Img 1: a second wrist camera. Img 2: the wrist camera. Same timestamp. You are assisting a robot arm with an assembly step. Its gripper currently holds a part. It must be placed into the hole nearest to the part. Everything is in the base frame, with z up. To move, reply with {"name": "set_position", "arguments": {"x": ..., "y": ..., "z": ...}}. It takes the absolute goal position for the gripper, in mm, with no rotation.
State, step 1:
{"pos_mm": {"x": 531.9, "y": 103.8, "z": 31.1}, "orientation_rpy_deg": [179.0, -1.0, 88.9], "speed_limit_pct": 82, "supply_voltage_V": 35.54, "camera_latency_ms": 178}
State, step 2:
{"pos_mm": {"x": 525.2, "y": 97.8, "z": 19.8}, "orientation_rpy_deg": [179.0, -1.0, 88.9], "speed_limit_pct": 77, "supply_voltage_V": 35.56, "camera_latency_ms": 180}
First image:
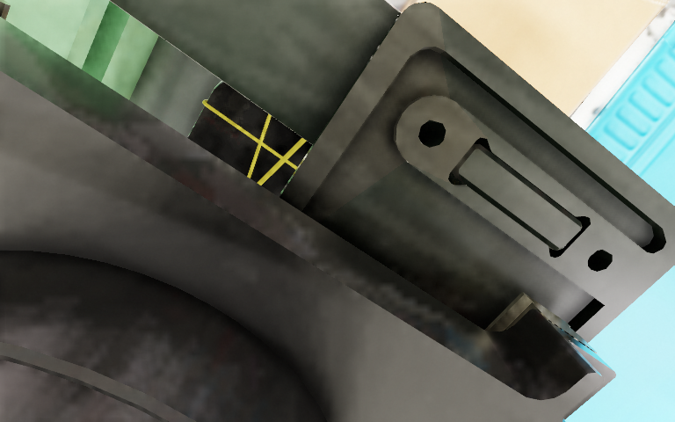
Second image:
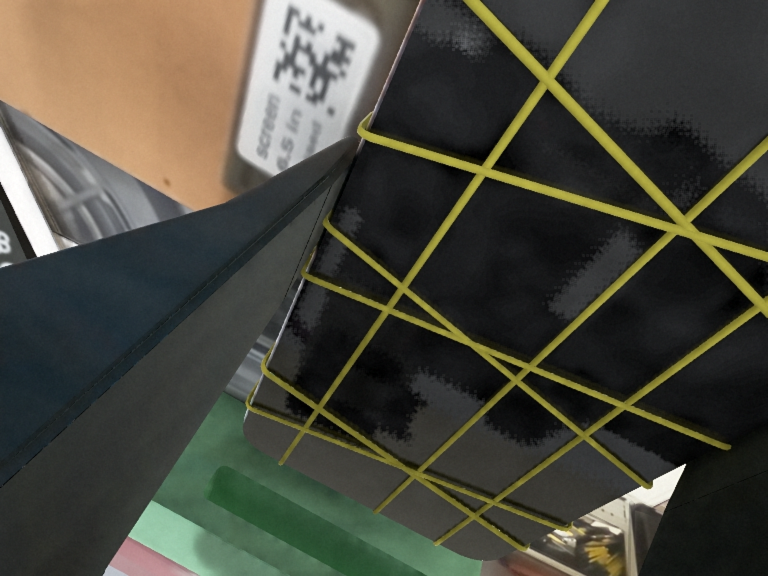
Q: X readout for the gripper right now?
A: 525.2 mm

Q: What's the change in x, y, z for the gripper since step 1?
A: {"x": -6.7, "y": -6.0, "z": -11.3}

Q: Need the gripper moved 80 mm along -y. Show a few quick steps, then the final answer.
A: Now at {"x": 525.2, "y": 97.8, "z": 19.8}
Move by {"x": 0.0, "y": -80.0, "z": 0.0}
x: 525.2 + 0.0 = 525.2
y: 97.8 - 80.0 = 17.8
z: 19.8 + 0.0 = 19.8
Answer: {"name": "set_position", "arguments": {"x": 525.2, "y": 17.8, "z": 19.8}}
